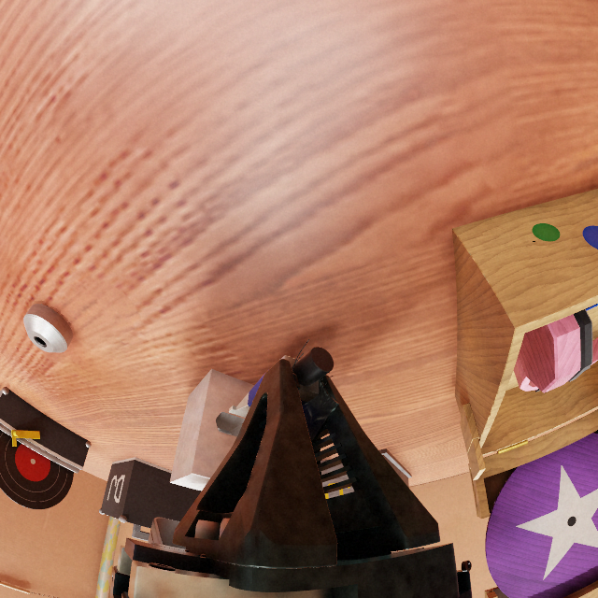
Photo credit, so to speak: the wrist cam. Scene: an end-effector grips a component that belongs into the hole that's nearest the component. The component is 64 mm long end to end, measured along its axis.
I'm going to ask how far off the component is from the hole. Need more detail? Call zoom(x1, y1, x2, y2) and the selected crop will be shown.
zoom(130, 290, 350, 510)
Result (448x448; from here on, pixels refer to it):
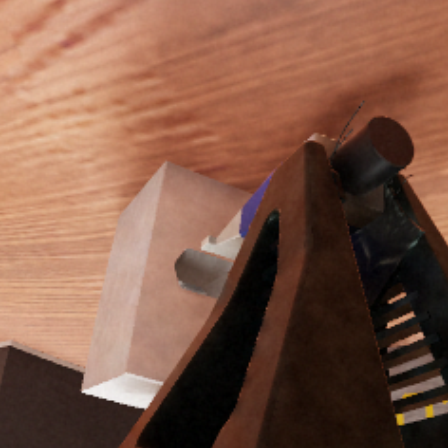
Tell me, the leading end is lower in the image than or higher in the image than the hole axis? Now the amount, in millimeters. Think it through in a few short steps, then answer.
Leading end at [239, 257], hole at [211, 276]
Gap along the axis ≈ 22.6 mm
Pushed straight in, it lands at [204, 281]
Its miss has a component of 6.8 px toward the bottom of the picture
Scale that way ≈ 3.15 px/mm
Offset = 6.8 / 3.15 = 2.2 mm
=> 2.2 mm lower
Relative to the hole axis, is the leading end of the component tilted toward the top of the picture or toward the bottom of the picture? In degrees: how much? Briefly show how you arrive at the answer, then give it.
Leading end at [239, 257]
50 mm back along its center line: [349, 174]
If it were straight, that would be at [353, 178]
The difference has a component of 2.8 px toward the top of the picture
At about 4.24 px/mm, that's 2.8 / 4.24 = 0.7 mm
Its rear end leans asin(0.7 / 50) = 1° that way, so its leading end points toward the bottom of the picture
=> 1° down
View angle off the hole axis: 30°
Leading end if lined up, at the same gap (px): [246, 252]
